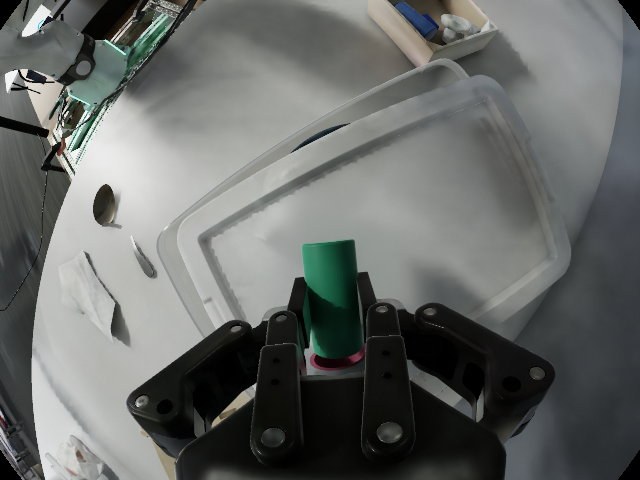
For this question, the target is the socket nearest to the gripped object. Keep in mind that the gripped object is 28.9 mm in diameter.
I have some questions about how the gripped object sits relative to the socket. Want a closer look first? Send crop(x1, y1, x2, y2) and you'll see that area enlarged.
crop(210, 220, 430, 440)
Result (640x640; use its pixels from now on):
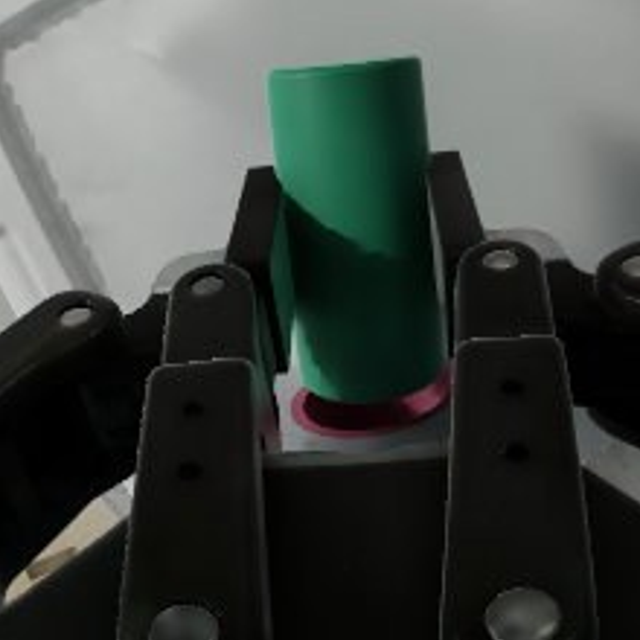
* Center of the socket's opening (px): (377, 391)
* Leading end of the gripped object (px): (373, 372)
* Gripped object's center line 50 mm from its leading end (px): (348, 123)
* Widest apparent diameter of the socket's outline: 153 px
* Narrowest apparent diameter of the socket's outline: 67 px
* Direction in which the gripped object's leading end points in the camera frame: [0.10, 0.99, 0.03]
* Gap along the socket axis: 4 mm
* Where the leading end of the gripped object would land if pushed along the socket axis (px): (377, 390)
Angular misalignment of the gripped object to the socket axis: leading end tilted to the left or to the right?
Left
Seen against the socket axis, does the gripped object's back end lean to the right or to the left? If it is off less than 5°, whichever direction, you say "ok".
Right
